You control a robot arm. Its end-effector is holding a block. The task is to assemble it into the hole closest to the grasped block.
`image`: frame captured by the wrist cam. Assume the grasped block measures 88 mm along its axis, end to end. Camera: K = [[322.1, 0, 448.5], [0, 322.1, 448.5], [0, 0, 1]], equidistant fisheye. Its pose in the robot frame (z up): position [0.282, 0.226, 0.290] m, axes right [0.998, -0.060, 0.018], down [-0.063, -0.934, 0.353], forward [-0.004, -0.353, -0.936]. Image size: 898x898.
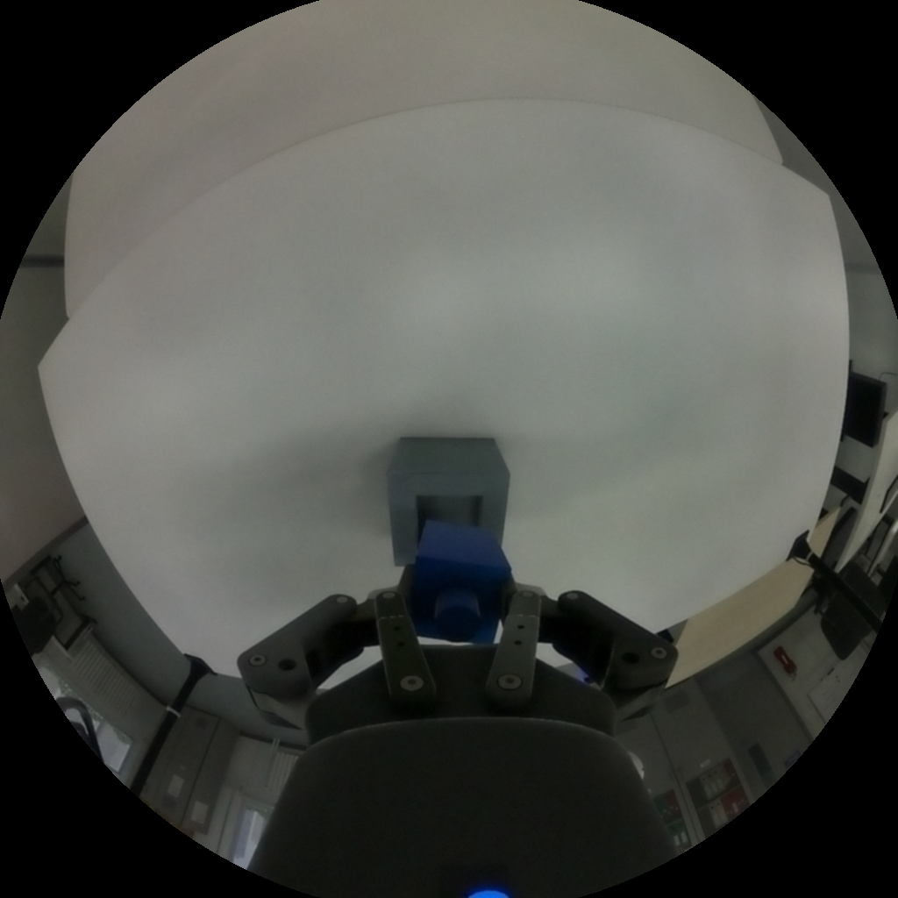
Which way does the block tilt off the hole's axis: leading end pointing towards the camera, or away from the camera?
away
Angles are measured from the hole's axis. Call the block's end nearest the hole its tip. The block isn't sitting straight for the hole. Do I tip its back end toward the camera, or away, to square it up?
Away
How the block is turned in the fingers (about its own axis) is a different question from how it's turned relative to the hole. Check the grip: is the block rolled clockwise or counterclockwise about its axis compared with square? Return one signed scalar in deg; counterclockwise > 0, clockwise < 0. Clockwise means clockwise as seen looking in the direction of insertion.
-9.4
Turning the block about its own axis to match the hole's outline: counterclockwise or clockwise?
counterclockwise
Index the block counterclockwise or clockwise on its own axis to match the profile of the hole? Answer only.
counterclockwise
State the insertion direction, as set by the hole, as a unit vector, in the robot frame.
[0.00, 0.00, -1.00]
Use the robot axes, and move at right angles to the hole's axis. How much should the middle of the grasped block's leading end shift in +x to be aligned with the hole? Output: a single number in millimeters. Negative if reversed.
-3.5
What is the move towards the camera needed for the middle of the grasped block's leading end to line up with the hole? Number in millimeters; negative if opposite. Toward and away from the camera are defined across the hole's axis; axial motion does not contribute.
-0.2
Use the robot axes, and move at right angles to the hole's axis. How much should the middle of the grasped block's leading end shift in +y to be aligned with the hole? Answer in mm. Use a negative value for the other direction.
-0.1
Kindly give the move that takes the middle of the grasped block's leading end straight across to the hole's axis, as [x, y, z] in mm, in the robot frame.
[-3.5, -0.1, 0.0]
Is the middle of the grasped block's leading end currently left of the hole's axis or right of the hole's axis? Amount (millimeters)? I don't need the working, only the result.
right, 3.5 mm
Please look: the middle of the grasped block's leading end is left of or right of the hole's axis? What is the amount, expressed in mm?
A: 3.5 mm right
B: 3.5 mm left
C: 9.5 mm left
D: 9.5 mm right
A
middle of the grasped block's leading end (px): [454, 555]
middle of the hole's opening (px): [448, 524]
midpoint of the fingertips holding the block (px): [456, 578]
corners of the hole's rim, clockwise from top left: [414, 495], [483, 495], [479, 549], [416, 549]
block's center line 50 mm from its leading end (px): [456, 587]
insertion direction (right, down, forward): [-0.02, -0.35, 0.94]
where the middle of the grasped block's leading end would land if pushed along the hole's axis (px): [452, 523]
